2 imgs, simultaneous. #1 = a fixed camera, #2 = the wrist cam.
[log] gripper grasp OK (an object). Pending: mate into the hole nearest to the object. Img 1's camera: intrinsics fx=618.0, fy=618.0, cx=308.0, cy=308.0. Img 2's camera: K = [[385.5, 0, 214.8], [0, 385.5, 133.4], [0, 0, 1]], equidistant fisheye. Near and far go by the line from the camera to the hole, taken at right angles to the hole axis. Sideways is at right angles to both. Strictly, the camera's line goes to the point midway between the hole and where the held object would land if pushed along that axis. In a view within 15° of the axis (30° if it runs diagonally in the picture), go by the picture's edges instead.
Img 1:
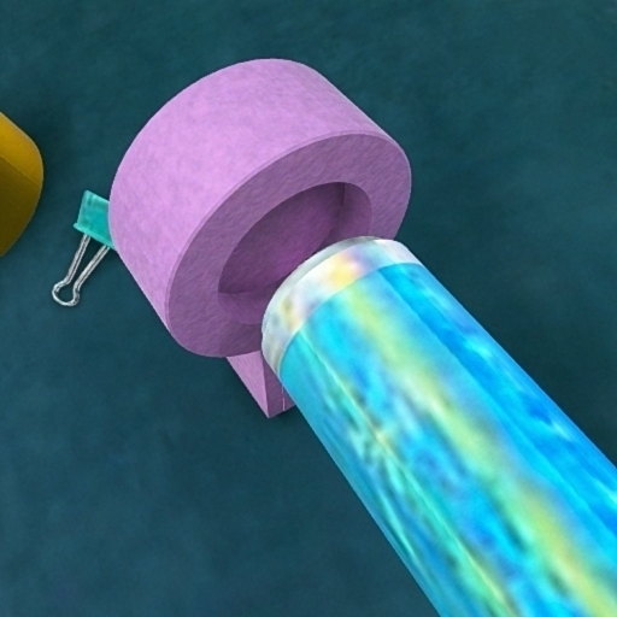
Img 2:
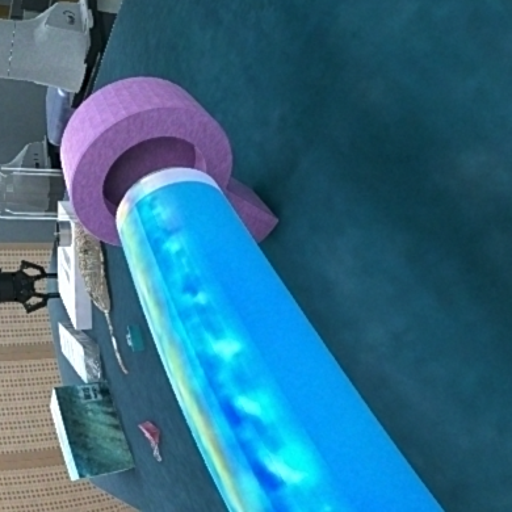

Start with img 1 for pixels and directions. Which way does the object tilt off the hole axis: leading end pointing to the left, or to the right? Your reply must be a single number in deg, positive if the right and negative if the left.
1
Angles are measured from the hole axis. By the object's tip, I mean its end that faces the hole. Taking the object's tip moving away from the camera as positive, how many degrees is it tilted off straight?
3°
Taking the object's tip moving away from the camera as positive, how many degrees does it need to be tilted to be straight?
-3°
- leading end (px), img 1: (328, 295)
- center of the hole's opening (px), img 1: (298, 258)
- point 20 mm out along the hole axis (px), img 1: (341, 308)
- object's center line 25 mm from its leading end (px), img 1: (385, 365)
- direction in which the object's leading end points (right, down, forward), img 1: [-0.53, -0.68, 0.50]
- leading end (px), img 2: (166, 205)
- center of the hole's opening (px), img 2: (156, 184)
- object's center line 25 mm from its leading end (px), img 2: (186, 246)
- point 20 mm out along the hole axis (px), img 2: (172, 212)
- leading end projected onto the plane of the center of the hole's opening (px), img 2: (155, 185)
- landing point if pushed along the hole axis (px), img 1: (297, 258)
